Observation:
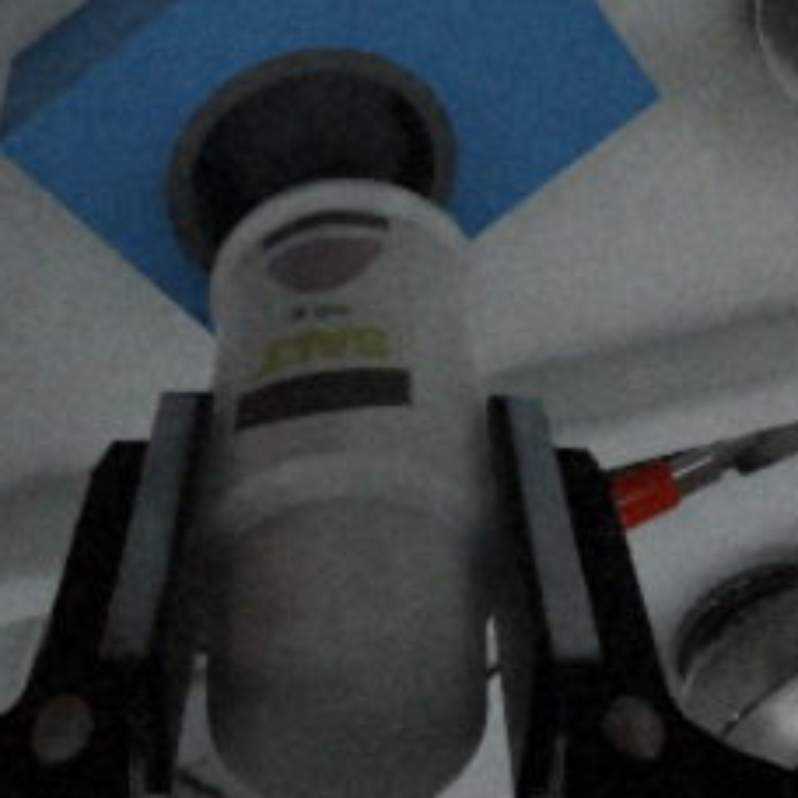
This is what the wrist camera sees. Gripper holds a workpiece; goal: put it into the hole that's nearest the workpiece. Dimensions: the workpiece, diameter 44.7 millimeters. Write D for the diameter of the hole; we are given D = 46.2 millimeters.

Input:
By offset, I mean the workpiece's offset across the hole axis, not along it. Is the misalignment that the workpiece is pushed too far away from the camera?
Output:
Yes

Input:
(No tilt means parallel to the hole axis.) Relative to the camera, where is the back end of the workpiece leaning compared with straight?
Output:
Toward the camera

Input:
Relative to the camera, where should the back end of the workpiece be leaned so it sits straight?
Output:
Away from the camera

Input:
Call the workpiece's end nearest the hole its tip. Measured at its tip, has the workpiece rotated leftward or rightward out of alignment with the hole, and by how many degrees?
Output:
Rightward, 11°

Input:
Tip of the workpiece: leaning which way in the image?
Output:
Right

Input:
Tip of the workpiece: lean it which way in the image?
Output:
Left
